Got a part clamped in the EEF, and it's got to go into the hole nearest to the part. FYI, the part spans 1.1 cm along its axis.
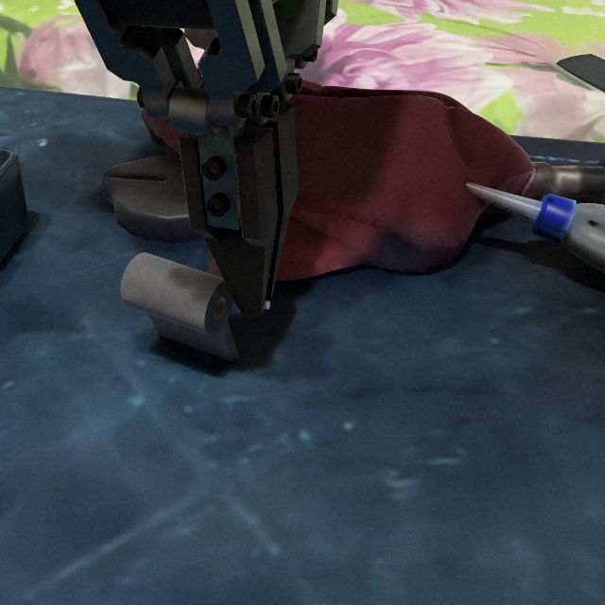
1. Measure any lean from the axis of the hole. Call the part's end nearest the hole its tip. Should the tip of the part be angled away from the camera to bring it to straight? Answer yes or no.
no

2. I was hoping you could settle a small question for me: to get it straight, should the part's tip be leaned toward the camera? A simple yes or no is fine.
Yes

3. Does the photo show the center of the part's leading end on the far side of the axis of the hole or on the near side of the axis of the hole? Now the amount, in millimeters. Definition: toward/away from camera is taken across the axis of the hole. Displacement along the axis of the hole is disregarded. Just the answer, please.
4 mm to the far side

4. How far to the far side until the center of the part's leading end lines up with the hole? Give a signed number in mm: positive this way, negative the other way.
-4

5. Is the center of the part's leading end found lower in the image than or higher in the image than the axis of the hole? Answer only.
higher

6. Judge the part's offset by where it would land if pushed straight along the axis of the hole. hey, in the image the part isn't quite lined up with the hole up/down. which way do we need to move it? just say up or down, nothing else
down

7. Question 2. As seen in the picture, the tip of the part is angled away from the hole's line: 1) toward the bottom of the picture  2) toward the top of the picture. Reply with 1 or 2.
1

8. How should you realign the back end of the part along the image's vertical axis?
Tilt it down

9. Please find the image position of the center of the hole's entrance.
(219, 308)

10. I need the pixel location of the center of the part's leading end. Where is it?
(237, 302)

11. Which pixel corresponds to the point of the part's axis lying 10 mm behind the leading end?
(266, 304)

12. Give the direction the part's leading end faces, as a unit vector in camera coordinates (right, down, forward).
[-0.90, -0.08, 0.42]

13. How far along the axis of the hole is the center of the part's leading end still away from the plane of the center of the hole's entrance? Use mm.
3 mm

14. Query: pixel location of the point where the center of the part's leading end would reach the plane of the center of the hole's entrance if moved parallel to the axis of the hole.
(228, 299)

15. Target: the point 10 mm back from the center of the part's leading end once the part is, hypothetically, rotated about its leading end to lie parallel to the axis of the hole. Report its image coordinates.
(266, 312)
